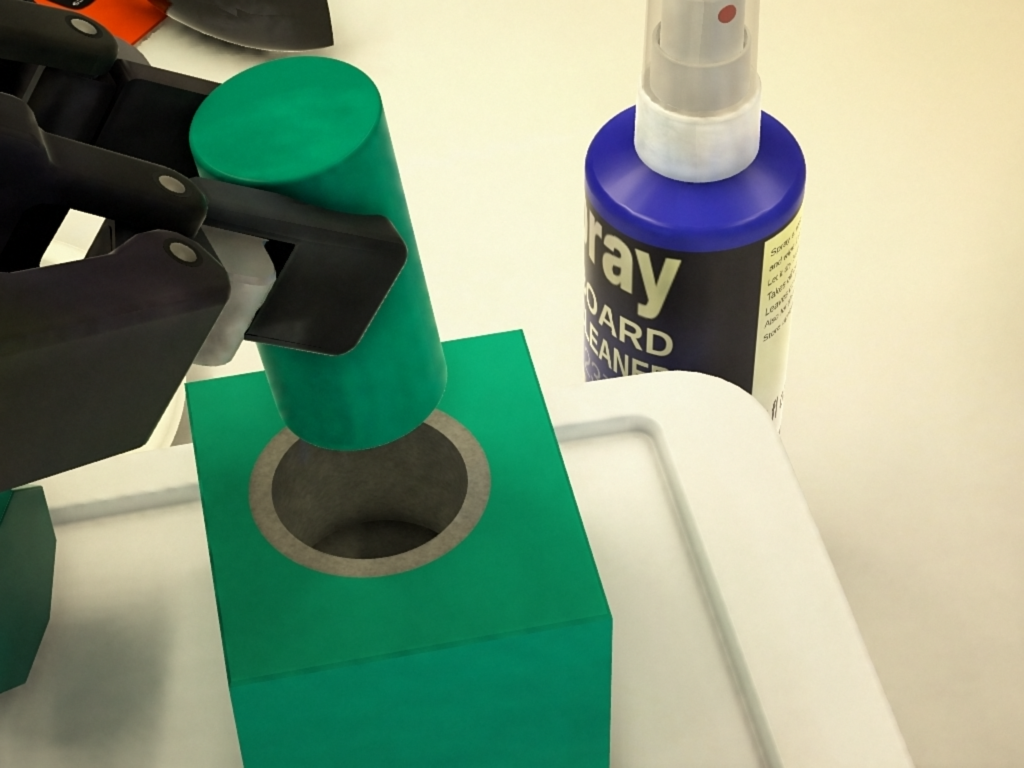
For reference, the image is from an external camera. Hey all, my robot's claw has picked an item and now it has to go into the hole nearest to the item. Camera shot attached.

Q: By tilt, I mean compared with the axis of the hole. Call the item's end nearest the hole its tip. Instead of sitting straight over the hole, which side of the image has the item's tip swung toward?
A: Right
